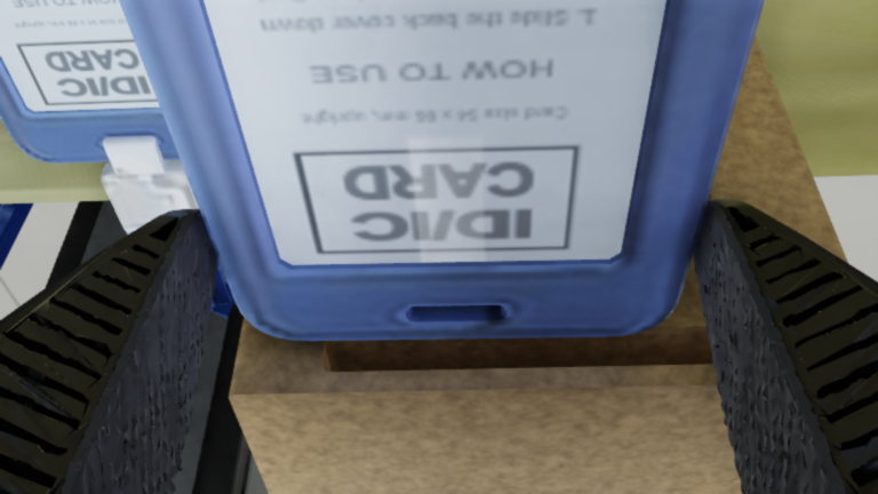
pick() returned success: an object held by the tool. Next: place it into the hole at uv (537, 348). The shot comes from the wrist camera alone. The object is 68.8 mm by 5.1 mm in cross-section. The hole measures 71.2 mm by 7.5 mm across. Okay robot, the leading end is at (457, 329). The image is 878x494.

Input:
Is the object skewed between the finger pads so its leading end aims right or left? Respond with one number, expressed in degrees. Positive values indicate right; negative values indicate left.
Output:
0
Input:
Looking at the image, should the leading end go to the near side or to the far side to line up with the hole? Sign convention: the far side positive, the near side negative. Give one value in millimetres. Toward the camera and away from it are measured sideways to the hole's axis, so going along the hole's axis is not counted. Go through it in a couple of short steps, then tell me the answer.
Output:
Leading end at (457, 329), hole at (537, 348)
Gap along the axis ≈ 3.3 mm
Pushed straight in, it lands at (458, 340)
Its miss has a component of 6.2 px to the far side
Scale that way ≈ 4.95 px/mm
Offset = 6.2 / 4.95 = 1.3 mm
So: -1.3
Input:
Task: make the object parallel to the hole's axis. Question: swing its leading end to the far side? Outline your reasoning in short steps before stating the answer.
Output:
If it were straight, the object would be seen about 36° from end-on
It's seen about 34° from end-on
Its rear end leans 36 - 34 = 2° to the near side, so its leading end points to the far side
So: no
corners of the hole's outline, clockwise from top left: (324, 334), (749, 325), (760, 363), (320, 372)
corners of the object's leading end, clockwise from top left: (278, 319), (640, 313), (644, 339), (274, 344)
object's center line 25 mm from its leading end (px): (452, 229)
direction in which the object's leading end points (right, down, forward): [0.05, 0.64, 0.77]
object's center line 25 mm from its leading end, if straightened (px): (452, 225)
